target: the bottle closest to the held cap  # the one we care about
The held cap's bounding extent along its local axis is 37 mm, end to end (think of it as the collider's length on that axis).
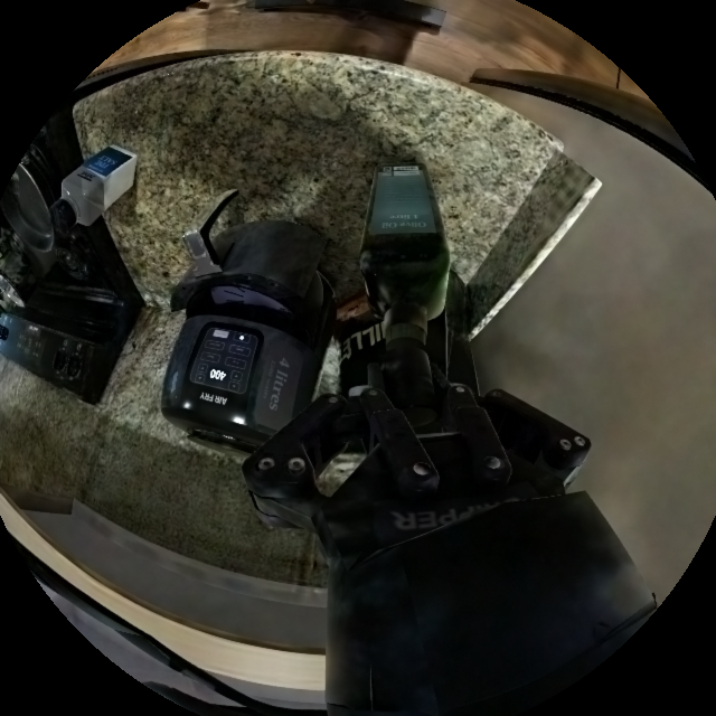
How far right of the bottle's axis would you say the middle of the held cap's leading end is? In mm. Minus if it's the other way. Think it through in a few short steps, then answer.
Leading end at (403, 362), bottle at (405, 348)
Gap along the axis ≈ 18.6 mm
Pushed straight on, it lands at (403, 337)
Its miss has a component of 1.8 px left
Scale that way ≈ 1.49 px/mm
Offset = 1.8 / 1.49 = 1.2 mm
Answer: -1.2
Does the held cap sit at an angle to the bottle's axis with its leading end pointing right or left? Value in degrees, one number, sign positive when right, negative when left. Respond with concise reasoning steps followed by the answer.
Leading end at (403, 362)
30 mm back along its center line: (409, 406)
If it were straight, that would be at (401, 408)
The difference has a component of 7.4 px right
At about 1.79 px/mm, that's 7.4 / 1.79 = 4.1 mm
Its rear end leans asin(4.1 / 30) = 8° that way, so its leading end points left
Answer: -8
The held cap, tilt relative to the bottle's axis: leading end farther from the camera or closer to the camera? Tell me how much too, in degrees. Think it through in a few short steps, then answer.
Leading end at (403, 362)
30 mm back along its center line: (409, 406)
If it were straight, that would be at (401, 408)
The difference has a component of 1.5 px closer to the camera
At about 0.63 px/mm, that's 1.5 / 0.63 = 2.4 mm
Its rear end leans asin(2.4 / 30) = 5° that way, so its leading end points farther from the camera
Answer: 5° farther
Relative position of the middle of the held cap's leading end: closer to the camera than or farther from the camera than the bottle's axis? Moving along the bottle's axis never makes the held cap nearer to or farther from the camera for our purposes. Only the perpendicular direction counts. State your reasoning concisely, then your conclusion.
Leading end at (403, 362), bottle at (405, 348)
Gap along the axis ≈ 18.6 mm
Pushed straight on, it lands at (403, 337)
Its miss has a component of 11.3 px closer to the camera
Scale that way ≈ 0.84 px/mm
Offset = 11.3 / 0.84 = 13.5 mm
Answer: closer
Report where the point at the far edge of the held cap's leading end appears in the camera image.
(403, 375)
